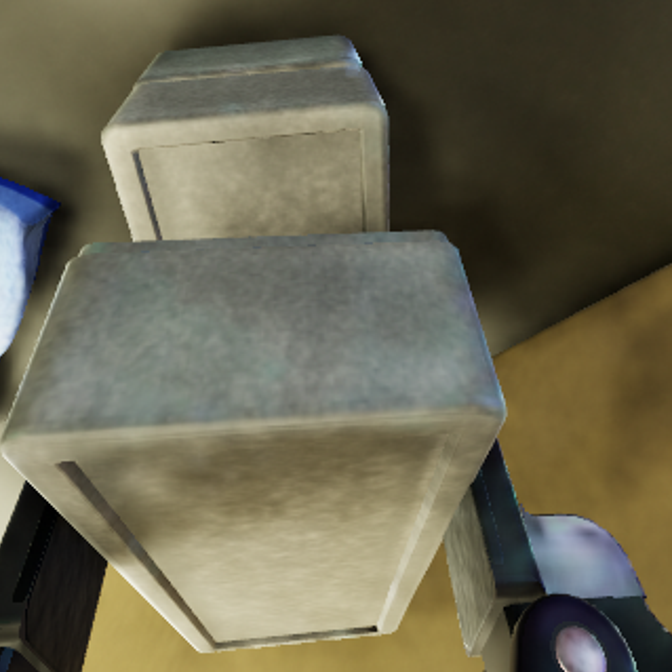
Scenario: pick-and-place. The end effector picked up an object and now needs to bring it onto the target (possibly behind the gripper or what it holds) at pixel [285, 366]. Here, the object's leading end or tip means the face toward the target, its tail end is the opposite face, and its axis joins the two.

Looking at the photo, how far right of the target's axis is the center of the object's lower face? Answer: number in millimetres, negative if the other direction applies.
0.4
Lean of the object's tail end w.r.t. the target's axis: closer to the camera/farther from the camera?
Farther
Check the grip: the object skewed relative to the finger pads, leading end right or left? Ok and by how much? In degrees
Left, 1°
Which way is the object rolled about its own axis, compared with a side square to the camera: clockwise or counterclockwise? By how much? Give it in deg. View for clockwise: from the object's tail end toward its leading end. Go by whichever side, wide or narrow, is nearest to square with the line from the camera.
Counterclockwise, 2°
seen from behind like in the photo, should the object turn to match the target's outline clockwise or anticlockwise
anticlockwise
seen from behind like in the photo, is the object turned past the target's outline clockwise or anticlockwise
clockwise
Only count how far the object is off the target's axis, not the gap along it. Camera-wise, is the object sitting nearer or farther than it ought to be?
farther
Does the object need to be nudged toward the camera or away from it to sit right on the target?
Toward it
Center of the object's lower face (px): [287, 433]
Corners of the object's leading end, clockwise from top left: [76, 237], [448, 224], [380, 519], [210, 533]
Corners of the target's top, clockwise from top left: [92, 124], [389, 97], [395, 504], [222, 528]
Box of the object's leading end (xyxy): [76, 224, 448, 533]
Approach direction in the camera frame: [-0.11, -0.52, 0.85]
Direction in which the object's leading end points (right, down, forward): [-0.09, -0.70, 0.71]
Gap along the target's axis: 16.2 mm
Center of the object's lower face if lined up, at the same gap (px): [286, 421]
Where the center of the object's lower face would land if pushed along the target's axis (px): [287, 377]
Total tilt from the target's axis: 13°
